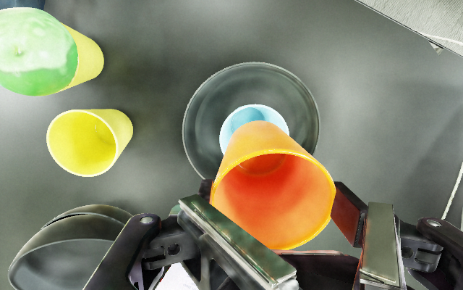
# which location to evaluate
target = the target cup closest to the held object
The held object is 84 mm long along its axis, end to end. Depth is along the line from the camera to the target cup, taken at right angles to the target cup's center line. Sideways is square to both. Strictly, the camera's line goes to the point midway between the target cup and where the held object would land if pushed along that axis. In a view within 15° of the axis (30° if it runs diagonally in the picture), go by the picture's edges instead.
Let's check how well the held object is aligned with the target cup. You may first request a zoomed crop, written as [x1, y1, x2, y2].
[150, 50, 350, 250]
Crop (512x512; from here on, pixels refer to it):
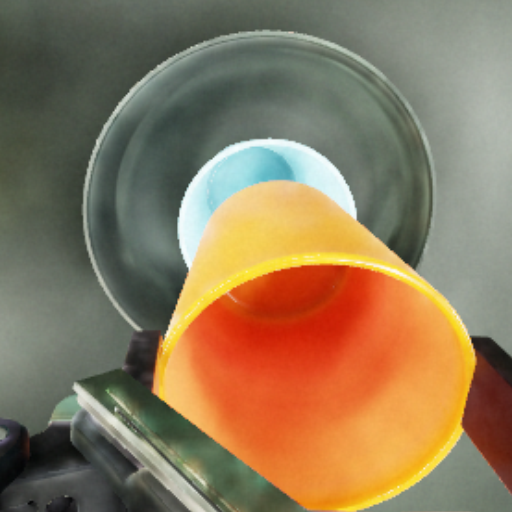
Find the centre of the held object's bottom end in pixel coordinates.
(276, 251)
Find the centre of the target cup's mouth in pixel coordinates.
(267, 229)
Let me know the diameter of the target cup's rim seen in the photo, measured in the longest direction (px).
169 px
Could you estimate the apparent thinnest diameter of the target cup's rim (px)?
161 px
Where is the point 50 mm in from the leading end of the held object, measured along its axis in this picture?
(295, 326)
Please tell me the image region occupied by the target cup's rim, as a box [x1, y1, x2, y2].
[184, 145, 351, 307]
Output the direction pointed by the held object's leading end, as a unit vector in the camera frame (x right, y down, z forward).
[-0.01, -0.42, 0.91]
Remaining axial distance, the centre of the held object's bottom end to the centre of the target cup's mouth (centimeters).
Hard to tell at this size: about 4.20 to 7.10 cm. A closer look would help.
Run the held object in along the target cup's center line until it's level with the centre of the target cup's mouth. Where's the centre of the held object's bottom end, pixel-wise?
(261, 216)
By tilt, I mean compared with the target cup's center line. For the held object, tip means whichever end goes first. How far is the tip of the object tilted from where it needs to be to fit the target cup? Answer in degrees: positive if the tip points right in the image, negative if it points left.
+3.8°
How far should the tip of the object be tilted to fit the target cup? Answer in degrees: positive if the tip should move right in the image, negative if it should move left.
-3.8°
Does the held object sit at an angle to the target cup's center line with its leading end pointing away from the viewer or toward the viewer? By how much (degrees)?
toward, 7.1°
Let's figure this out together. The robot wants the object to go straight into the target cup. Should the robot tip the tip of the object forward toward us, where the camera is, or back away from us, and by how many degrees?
Back away from us, 7.1 degrees.
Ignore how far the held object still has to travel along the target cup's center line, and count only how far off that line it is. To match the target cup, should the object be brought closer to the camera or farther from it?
Farther
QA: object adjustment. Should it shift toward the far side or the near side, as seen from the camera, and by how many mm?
Far side, 6.4 mm
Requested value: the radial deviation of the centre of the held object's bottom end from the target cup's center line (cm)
0.64 cm
